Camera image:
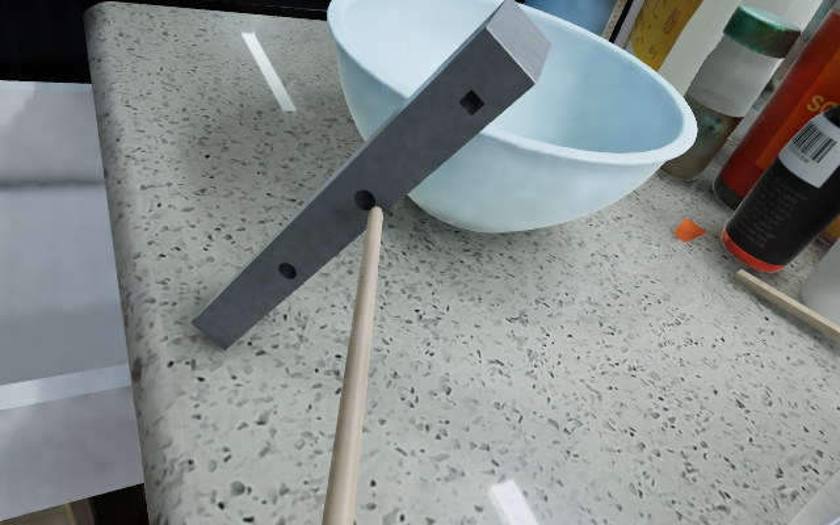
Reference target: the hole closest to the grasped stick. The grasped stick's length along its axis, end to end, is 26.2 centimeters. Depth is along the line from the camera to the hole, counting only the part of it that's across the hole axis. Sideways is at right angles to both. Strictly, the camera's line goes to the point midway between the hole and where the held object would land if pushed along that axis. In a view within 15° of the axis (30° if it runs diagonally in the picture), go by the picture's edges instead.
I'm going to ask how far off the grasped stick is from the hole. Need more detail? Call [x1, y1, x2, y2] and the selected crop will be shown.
[300, 170, 440, 310]
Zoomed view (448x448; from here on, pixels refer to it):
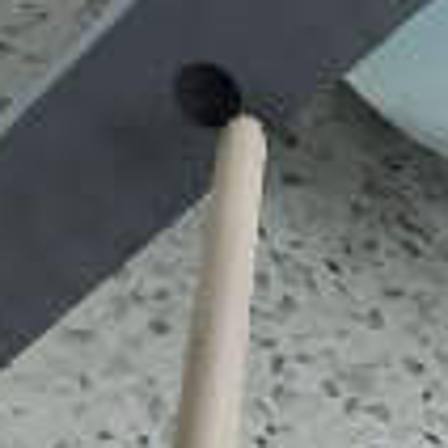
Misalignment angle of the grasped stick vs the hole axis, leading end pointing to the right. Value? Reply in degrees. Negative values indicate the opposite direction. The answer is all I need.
-21
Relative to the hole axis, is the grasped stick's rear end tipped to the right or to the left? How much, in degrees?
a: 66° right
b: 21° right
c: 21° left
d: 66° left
b
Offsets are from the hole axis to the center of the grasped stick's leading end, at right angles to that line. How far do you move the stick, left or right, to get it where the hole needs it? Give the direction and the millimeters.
3.6 mm left
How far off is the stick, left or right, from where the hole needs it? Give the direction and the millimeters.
3.6 mm right
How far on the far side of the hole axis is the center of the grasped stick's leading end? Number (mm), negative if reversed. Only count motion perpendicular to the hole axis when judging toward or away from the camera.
-3.6
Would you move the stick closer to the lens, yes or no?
No
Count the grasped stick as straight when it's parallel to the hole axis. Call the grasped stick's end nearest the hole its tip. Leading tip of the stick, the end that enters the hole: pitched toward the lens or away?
Toward the lens
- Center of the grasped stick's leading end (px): (244, 121)
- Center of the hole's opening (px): (207, 95)
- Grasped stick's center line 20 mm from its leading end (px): (218, 336)
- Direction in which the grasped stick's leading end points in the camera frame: [0.05, -0.84, 0.55]
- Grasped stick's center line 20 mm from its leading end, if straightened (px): (147, 264)
